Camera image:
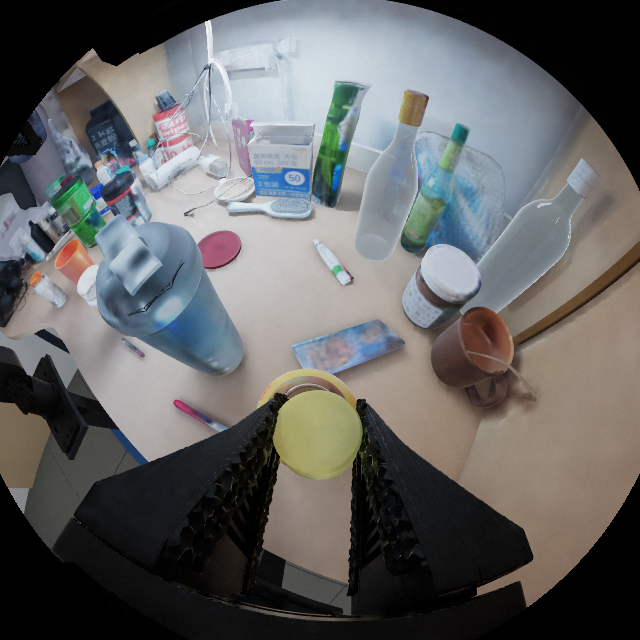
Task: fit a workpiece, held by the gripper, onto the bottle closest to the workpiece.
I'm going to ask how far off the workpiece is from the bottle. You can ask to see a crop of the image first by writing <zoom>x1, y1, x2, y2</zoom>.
<zoom>240, 340, 440, 540</zoom>
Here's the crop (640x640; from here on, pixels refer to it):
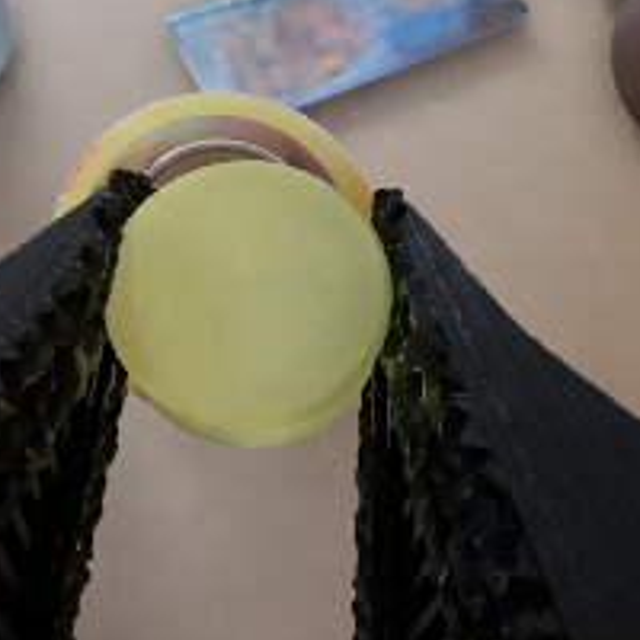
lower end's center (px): [251, 324]
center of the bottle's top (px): [220, 235]
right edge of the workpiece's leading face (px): [379, 319]
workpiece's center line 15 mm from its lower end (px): [246, 290]
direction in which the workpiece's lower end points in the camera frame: [0.03, 0.67, 0.74]
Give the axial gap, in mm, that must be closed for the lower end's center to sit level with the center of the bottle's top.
Unclear from nearly end-on: roughly 0 to 10 mm. A side view would help.
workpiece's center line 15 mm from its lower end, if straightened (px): [258, 331]
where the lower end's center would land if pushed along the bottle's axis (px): [248, 322]
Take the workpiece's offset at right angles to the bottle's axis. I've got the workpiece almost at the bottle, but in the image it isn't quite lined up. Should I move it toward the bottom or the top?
top
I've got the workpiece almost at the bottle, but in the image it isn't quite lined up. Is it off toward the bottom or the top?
bottom
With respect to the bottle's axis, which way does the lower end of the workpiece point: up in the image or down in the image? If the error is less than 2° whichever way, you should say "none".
down
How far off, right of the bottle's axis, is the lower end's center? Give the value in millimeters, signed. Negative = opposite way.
3.7
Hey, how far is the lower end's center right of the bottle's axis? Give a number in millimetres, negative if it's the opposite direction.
3.7
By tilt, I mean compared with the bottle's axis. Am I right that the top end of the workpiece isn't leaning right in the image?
Yes
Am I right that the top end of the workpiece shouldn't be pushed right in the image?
No
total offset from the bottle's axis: 12.1 mm
